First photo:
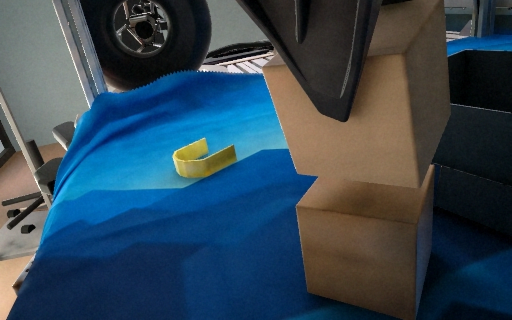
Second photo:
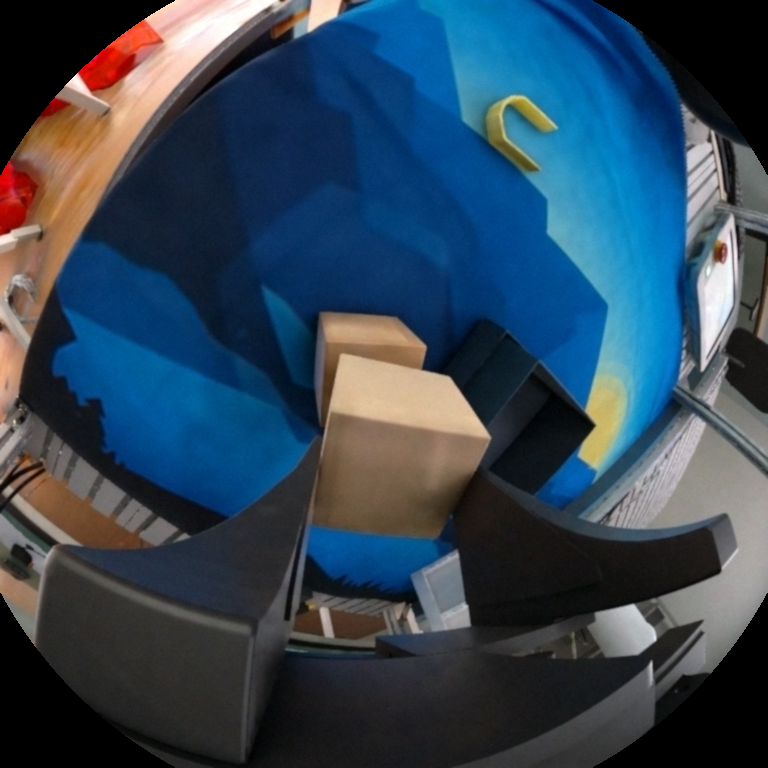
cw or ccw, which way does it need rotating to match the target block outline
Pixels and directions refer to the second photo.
ccw
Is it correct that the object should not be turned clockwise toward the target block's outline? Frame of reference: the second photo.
Yes
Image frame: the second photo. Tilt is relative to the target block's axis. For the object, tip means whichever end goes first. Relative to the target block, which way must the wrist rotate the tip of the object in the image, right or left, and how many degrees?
Left, 7.9 degrees
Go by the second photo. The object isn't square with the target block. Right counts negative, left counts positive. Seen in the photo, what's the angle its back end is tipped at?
7.9°
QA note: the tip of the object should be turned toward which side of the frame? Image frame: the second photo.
Left
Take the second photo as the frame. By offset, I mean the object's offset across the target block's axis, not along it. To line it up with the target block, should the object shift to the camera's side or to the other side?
the camera's side
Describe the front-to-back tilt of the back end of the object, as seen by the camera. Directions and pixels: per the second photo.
Leaning toward the camera
